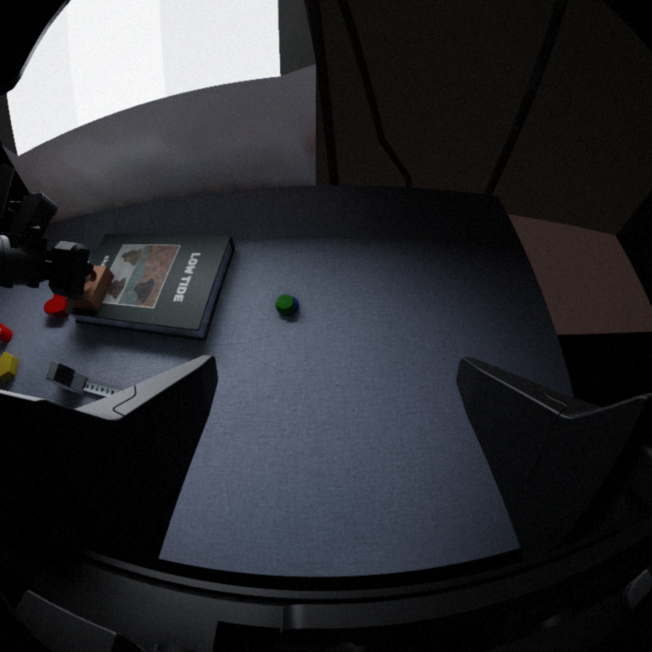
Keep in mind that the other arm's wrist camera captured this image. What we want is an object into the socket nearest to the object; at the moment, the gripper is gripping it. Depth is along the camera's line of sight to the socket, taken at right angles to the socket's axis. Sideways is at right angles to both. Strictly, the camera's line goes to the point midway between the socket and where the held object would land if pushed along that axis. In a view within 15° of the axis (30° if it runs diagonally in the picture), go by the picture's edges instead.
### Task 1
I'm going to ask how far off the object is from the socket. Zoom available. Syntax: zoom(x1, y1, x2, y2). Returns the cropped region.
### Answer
zoom(20, 240, 120, 340)
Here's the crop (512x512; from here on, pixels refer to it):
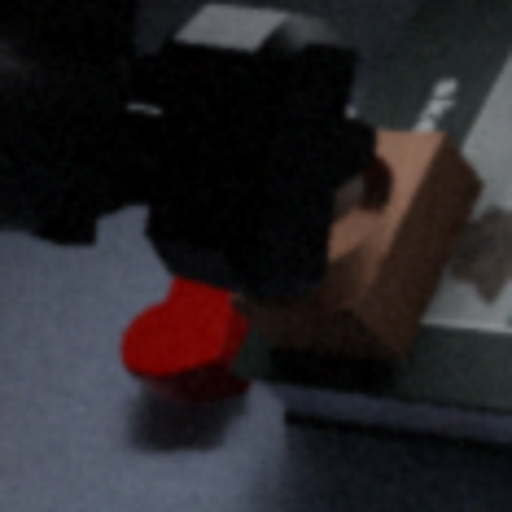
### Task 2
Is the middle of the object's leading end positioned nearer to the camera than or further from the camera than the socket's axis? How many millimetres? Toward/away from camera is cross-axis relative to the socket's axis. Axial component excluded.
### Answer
Hard to tell from this view: somewhere between 9.0 mm nearer and 1.0 mm further. I'd look again from closer, or from another side.
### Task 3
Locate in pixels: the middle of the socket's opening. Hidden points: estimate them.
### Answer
(340, 207)
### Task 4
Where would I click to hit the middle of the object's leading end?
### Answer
(335, 200)
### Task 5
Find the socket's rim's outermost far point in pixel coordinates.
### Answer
(316, 179)
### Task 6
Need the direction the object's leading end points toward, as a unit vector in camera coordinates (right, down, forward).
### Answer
[-0.01, 0.50, 0.86]
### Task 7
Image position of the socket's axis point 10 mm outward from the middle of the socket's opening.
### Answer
(323, 187)
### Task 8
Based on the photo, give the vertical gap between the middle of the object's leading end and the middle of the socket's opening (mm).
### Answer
4.8
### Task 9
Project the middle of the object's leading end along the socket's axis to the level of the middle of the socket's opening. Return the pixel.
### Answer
(343, 209)
